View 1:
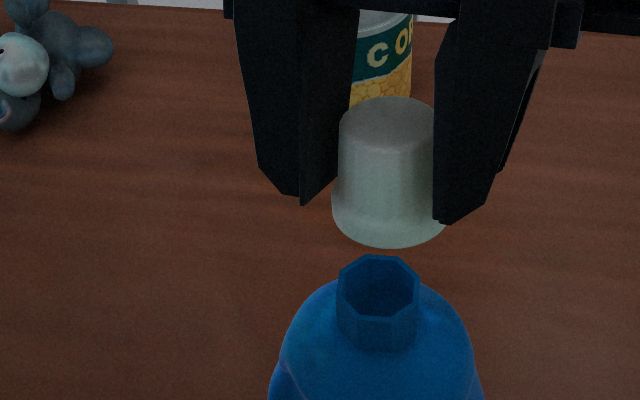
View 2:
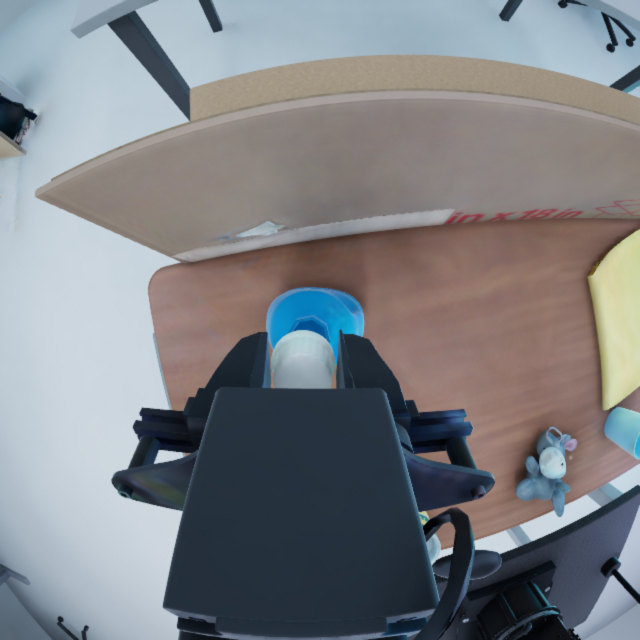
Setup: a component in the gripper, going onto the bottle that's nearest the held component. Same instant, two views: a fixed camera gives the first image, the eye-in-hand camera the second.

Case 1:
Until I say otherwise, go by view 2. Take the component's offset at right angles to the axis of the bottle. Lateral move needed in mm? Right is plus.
1.1 mm

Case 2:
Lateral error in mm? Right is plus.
-1.1 mm

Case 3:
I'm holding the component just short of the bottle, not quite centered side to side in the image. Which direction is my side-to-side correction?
Rightward.

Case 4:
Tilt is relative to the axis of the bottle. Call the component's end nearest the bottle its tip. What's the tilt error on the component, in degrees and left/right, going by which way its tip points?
3.5° left

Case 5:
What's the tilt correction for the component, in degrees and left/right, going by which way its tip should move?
3.5° right

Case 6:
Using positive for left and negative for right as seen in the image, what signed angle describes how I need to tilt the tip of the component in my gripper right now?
-3.5°

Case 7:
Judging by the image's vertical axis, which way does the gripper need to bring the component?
Up

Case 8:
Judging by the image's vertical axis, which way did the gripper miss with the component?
Down

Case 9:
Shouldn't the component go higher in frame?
Yes

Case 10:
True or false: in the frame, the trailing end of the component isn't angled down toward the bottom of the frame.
False

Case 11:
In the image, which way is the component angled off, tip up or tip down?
Tip up
